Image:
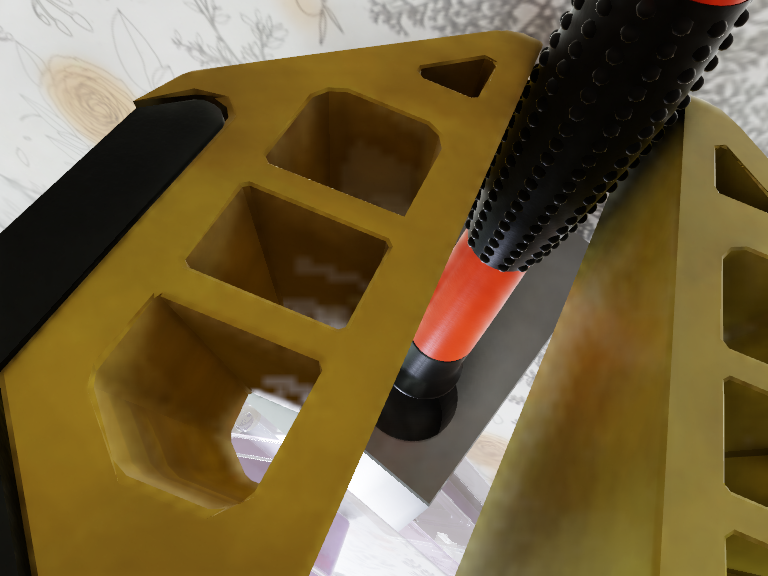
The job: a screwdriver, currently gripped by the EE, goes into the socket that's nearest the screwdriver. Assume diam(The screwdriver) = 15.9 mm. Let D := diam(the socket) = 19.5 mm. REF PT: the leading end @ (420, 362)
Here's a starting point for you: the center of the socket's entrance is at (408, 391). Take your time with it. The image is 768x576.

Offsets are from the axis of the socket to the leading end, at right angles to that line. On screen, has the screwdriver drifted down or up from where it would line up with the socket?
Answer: Up
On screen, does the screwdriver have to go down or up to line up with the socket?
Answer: Down
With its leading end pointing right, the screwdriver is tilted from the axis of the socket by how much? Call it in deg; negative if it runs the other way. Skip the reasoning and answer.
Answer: 1
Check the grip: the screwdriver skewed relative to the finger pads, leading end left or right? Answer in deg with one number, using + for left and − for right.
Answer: 2
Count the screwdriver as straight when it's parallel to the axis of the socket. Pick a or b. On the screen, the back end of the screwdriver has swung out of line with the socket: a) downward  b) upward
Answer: a
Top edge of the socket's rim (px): (408, 345)
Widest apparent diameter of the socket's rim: 102 px
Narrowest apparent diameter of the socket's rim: 92 px
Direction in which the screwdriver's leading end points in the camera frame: [-0.18, 0.44, 0.88]
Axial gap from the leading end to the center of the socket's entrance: 1.4 mm
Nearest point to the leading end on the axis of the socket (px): (410, 388)
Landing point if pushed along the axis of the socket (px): (419, 365)
